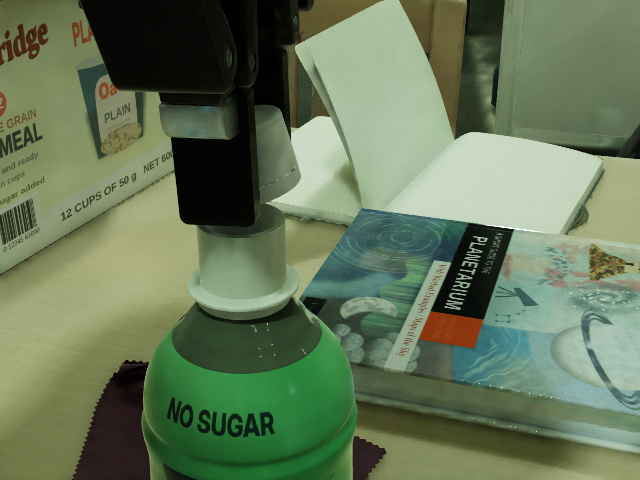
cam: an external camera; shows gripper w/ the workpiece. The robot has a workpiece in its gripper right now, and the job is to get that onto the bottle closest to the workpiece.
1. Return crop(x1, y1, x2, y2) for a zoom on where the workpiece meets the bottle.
crop(150, 120, 320, 290)
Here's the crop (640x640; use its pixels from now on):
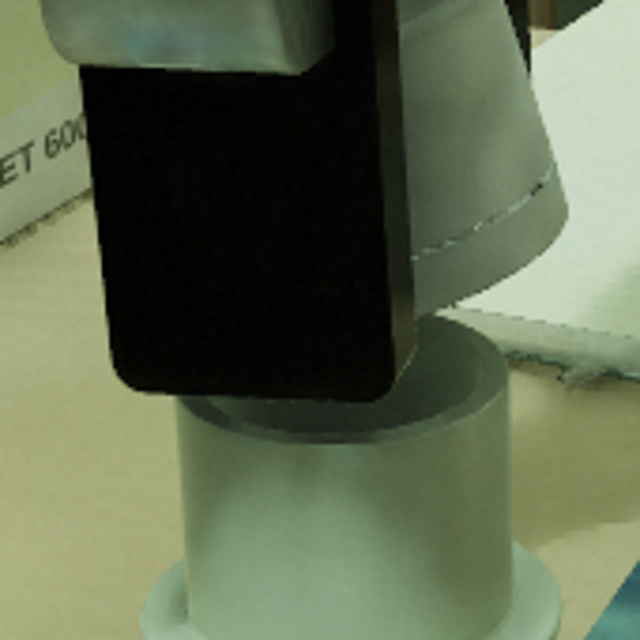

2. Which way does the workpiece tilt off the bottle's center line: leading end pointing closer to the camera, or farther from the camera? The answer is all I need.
closer

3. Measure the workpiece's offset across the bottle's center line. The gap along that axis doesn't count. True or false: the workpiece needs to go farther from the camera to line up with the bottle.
False

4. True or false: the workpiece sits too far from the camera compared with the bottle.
True

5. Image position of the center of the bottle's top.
x=341, y=370

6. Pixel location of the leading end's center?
x=376, y=263

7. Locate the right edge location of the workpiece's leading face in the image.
x=569, y=210

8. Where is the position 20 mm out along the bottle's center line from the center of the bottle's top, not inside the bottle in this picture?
x=329, y=120

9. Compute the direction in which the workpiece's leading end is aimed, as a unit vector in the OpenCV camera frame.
[0.25, 0.89, 0.38]

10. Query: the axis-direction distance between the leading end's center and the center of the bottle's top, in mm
5 mm

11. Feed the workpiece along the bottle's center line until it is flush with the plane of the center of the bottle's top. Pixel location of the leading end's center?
x=378, y=324
